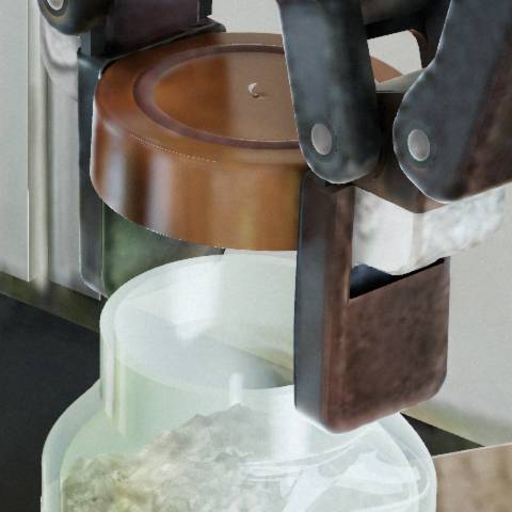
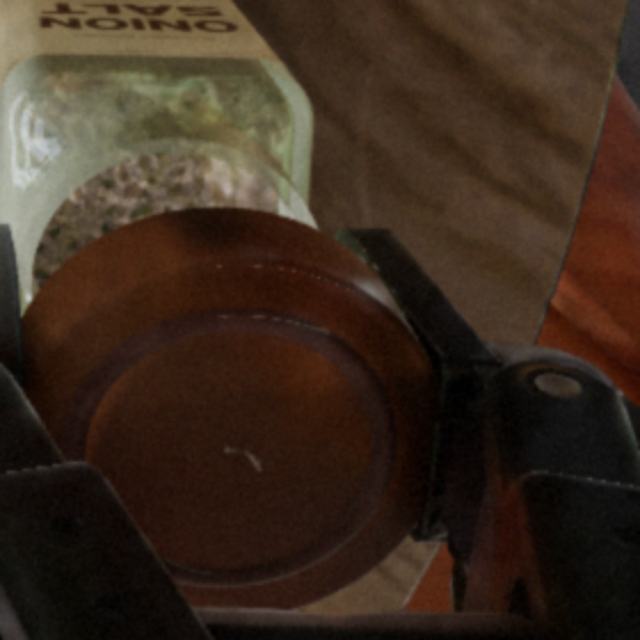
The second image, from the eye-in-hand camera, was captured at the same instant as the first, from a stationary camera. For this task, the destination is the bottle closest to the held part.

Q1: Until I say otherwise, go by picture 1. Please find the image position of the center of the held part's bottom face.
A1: (255, 178)
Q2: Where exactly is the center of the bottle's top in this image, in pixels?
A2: (241, 323)
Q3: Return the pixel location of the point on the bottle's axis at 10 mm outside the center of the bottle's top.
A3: (242, 259)
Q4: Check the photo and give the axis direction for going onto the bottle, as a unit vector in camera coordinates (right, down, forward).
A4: [-0.03, 0.88, 0.48]
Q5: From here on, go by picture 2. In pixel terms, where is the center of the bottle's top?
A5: (169, 283)
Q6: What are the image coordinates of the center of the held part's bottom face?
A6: (206, 388)
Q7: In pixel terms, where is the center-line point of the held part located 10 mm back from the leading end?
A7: (223, 441)
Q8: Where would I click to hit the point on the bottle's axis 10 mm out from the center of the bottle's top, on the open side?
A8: (180, 318)
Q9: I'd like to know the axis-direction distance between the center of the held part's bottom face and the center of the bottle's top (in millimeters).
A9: 21
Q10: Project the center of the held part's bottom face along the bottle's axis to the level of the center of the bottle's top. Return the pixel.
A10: (180, 308)
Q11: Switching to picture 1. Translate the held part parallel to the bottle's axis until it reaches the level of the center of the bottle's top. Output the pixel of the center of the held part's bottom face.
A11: (253, 311)
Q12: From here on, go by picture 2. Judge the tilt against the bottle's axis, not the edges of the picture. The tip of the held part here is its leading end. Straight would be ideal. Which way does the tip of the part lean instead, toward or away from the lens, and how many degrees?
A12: Toward the lens, 4°
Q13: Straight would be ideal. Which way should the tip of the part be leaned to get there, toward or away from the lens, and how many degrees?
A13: Away from the lens, 4°
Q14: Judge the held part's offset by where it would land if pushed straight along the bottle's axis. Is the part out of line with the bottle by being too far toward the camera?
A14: No
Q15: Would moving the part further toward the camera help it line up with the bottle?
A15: Yes
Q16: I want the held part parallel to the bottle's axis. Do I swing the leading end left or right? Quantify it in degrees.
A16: 0°
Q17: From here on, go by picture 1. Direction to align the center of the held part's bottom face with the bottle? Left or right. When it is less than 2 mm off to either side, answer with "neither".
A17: neither
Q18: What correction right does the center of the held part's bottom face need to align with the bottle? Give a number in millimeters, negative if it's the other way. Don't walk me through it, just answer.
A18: -2
